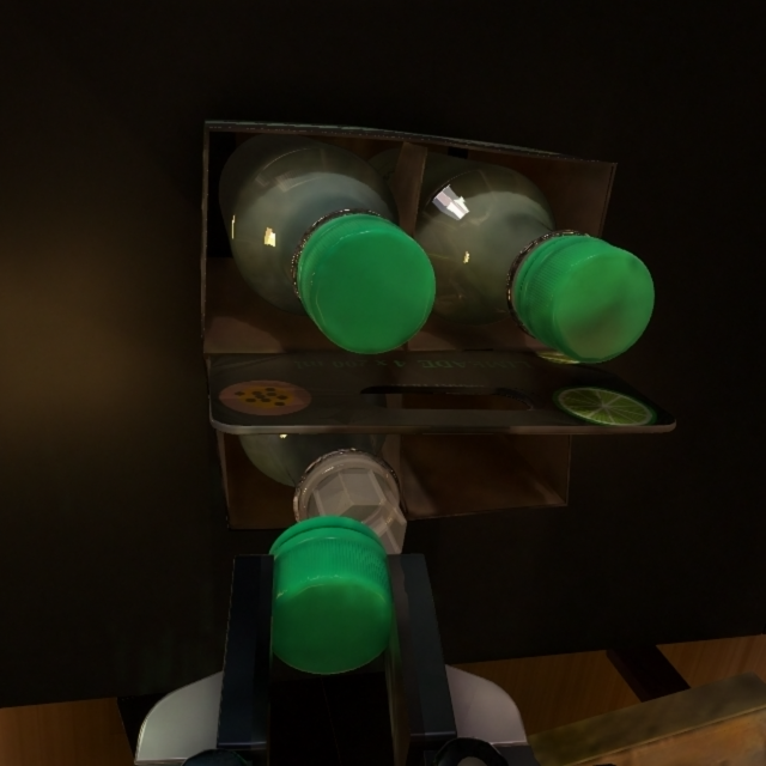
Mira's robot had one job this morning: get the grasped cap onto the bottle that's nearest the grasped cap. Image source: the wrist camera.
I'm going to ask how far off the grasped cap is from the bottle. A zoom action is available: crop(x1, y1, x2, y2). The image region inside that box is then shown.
crop(120, 410, 430, 720)
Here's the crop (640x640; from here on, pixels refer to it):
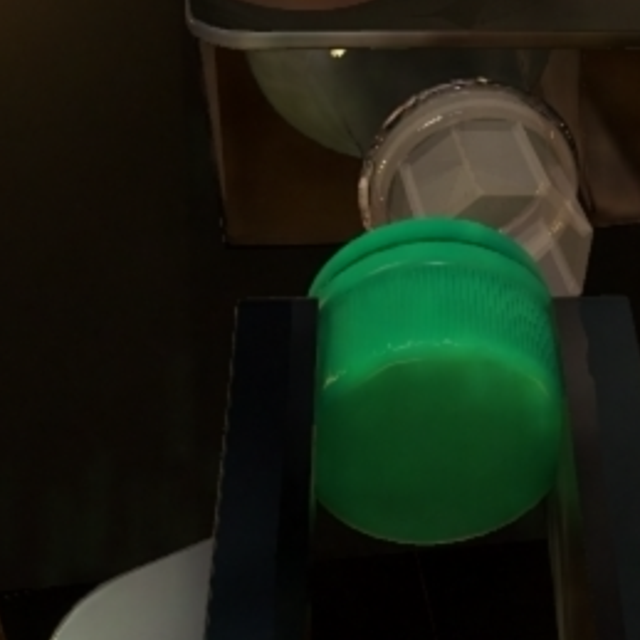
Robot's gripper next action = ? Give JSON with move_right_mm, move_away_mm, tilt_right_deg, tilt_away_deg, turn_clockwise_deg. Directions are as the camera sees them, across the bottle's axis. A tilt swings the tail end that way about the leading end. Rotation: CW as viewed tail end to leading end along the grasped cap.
{"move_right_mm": 9.0, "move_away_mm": 3.8, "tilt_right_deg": 9, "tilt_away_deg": -3, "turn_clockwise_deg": 0}
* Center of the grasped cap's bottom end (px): (428, 315)
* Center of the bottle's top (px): (502, 263)
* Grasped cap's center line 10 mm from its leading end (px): (433, 387)
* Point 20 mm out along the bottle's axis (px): (547, 379)
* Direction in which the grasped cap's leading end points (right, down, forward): [-0.12, -0.45, 0.88]
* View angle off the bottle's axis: 36.2°
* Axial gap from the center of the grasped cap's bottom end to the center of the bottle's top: 9 mm
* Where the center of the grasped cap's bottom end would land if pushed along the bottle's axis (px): (413, 265)
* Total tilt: 9.2°
